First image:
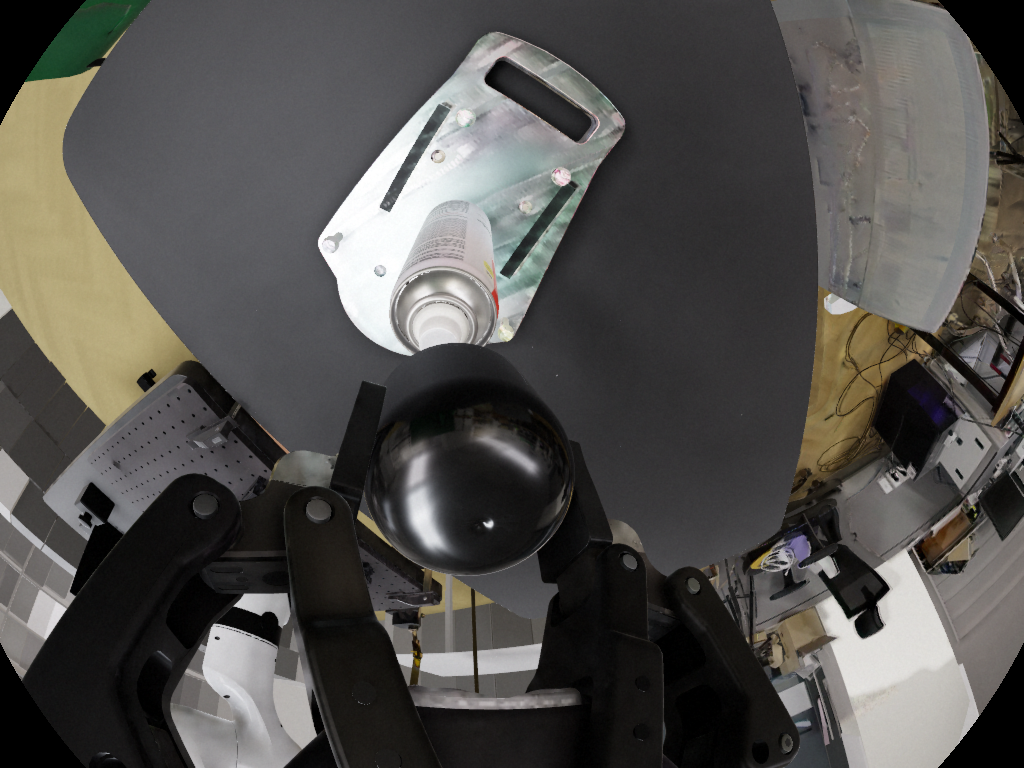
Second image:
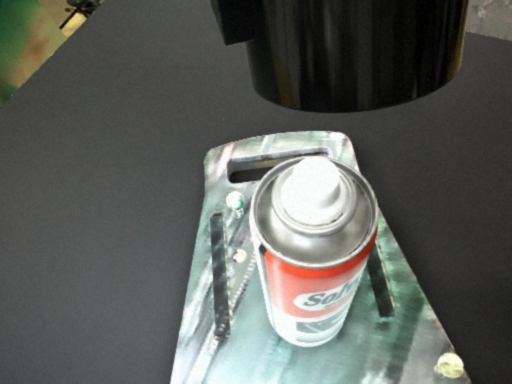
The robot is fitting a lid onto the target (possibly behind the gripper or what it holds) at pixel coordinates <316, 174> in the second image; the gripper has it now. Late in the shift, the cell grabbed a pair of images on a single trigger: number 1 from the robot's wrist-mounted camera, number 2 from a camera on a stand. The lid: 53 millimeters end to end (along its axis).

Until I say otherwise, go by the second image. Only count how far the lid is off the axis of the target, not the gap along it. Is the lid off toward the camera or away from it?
away
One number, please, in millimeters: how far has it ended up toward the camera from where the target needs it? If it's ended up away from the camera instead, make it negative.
-5.8 mm
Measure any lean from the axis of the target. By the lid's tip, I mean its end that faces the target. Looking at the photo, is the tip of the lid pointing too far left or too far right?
It's pointing too far right.
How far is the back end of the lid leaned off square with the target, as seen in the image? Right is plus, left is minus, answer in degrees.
-9°
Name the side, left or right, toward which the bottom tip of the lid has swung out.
right
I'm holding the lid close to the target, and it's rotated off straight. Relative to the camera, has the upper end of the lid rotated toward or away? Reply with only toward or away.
away
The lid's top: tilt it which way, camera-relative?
Toward the camera.
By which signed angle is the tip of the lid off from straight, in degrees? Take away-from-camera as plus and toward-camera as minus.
-20°
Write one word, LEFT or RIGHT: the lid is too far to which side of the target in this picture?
RIGHT
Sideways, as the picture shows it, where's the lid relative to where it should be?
Too far right
